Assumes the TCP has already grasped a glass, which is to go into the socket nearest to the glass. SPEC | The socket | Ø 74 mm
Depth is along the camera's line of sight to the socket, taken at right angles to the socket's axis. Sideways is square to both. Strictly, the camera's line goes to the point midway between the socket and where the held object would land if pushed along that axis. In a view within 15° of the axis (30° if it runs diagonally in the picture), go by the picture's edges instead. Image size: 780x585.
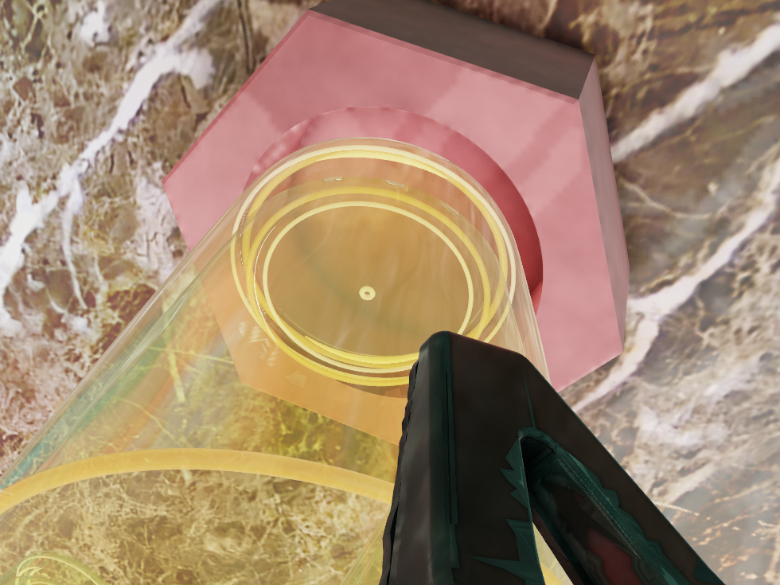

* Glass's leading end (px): (374, 264)
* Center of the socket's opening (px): (382, 265)
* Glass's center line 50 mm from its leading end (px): (332, 437)
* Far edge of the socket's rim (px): (310, 364)
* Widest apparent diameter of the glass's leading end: 286 px
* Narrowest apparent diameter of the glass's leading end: 232 px
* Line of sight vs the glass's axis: 36°
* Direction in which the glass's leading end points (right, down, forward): [0.10, -0.60, 0.80]
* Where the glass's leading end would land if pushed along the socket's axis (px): (390, 242)
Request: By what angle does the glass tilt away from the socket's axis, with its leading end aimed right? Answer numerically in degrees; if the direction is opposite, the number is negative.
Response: -13
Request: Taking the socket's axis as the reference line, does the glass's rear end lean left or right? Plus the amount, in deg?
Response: Right, 13°
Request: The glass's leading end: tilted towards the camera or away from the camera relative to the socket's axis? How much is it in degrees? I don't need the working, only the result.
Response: Towards, 2°
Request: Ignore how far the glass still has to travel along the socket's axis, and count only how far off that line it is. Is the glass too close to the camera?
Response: Yes.
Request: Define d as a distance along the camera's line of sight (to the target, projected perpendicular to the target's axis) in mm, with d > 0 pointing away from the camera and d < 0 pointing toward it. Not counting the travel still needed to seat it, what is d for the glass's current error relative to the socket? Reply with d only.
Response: -6
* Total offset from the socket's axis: 6 mm
